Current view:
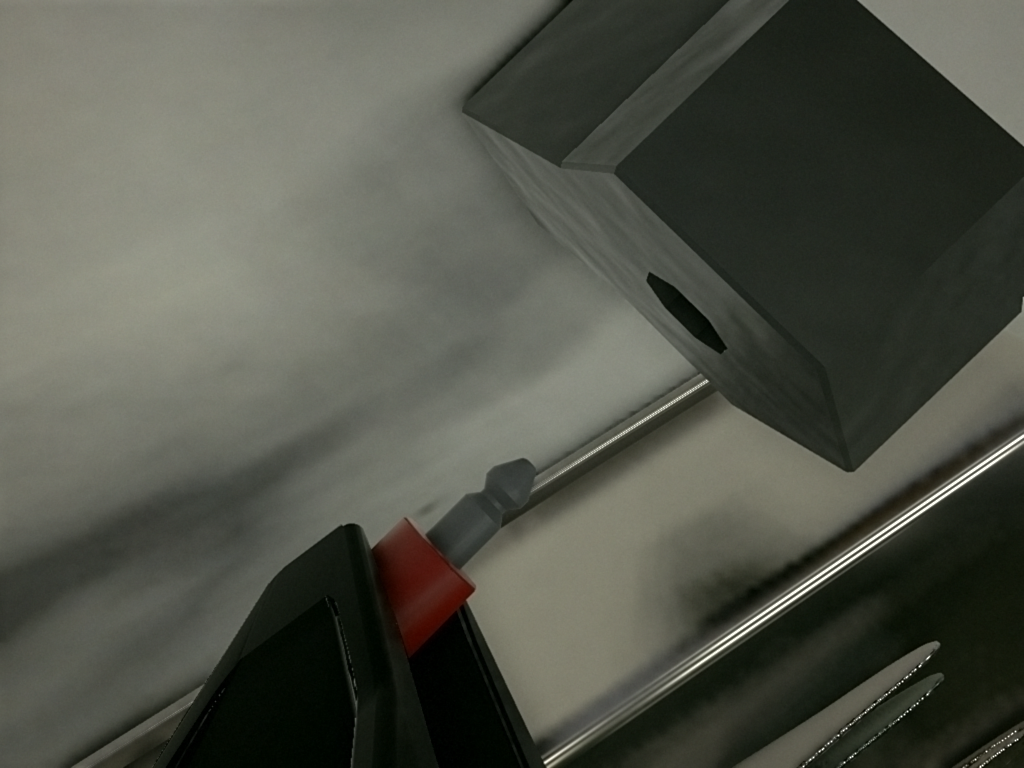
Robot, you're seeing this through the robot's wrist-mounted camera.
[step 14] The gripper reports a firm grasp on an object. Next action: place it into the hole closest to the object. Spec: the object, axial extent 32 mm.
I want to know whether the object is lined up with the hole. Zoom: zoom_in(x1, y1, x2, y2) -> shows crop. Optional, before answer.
zoom_in(270, 150, 800, 680)
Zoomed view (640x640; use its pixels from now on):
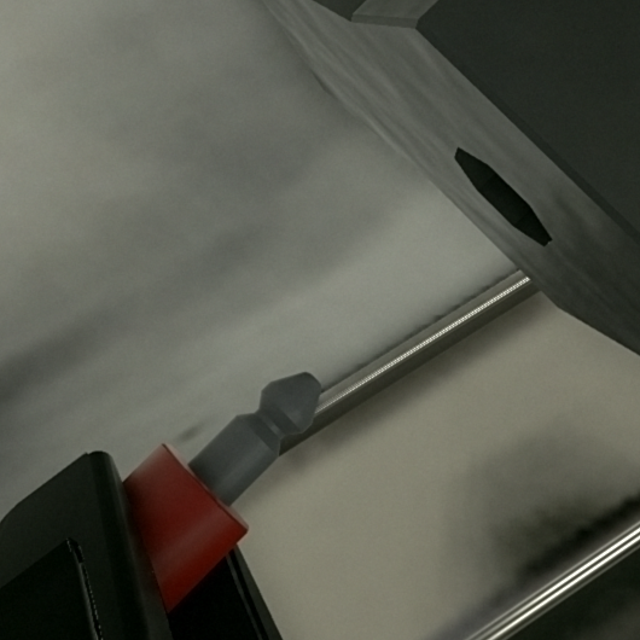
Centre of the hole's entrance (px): (501, 197)
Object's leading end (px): (315, 378)
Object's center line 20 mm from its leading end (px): (172, 521)
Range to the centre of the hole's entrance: 9.9 cm
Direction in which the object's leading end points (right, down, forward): [0.71, -0.69, 0.14]
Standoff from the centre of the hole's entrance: 26 mm
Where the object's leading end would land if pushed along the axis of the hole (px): (497, 203)
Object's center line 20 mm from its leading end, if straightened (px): (173, 514)
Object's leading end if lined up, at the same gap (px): (312, 378)
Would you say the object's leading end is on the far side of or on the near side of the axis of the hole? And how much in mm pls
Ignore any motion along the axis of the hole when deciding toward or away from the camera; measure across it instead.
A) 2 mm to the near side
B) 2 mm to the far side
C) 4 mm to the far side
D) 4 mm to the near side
C
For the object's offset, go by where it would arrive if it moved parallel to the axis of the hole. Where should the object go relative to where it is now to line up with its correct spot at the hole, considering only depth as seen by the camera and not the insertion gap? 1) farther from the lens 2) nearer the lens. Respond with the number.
2
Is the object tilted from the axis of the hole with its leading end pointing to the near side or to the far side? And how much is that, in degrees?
Far side, 8 degrees
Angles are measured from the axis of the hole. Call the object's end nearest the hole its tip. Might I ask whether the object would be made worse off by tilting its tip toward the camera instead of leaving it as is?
No
